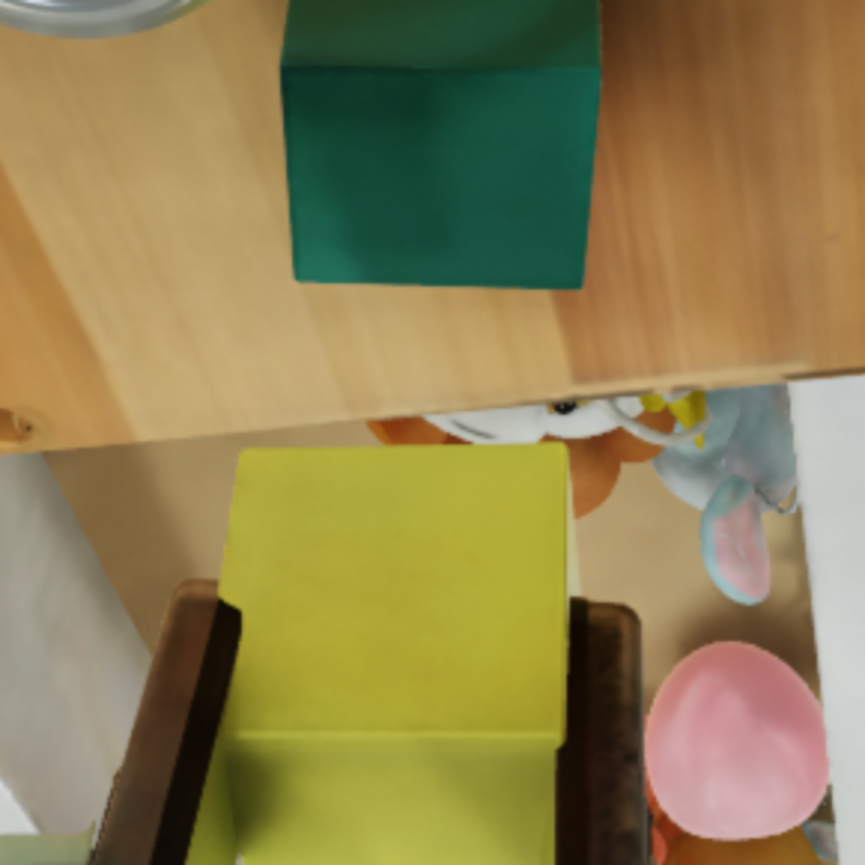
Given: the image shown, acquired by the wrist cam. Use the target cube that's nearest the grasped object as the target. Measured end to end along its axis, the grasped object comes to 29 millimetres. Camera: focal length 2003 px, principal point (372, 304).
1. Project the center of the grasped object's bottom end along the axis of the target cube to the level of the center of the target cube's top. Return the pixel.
(430, 311)

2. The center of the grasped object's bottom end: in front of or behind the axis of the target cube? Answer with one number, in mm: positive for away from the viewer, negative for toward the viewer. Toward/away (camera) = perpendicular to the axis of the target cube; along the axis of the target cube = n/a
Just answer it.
17.9

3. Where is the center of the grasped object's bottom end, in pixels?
(419, 539)

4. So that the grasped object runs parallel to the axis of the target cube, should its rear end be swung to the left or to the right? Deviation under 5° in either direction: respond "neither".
neither

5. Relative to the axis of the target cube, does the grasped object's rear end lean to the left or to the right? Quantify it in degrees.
Left, 1°

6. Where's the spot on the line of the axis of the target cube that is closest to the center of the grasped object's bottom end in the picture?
(427, 416)

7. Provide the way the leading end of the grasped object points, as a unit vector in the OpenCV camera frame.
[0.08, -0.73, 0.67]

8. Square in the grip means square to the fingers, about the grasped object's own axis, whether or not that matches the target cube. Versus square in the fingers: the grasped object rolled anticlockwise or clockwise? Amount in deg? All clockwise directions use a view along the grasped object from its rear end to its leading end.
Anticlockwise, 7°

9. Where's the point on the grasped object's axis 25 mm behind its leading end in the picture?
(401, 782)

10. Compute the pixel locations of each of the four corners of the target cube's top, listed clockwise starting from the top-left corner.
(275, 62), (604, 70), (584, 294), (291, 286)

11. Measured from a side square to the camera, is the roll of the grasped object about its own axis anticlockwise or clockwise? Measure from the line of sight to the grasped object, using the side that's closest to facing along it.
Anticlockwise

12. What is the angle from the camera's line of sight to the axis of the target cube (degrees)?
44°

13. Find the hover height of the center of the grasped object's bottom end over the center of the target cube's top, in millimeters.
28.6 mm

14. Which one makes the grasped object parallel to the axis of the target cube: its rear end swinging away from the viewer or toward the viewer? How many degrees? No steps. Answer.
0°

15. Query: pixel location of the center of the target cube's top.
(438, 185)

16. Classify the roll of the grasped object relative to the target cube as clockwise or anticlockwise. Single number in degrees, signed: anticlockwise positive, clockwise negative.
6

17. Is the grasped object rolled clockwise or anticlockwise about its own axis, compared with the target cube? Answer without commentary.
Anticlockwise
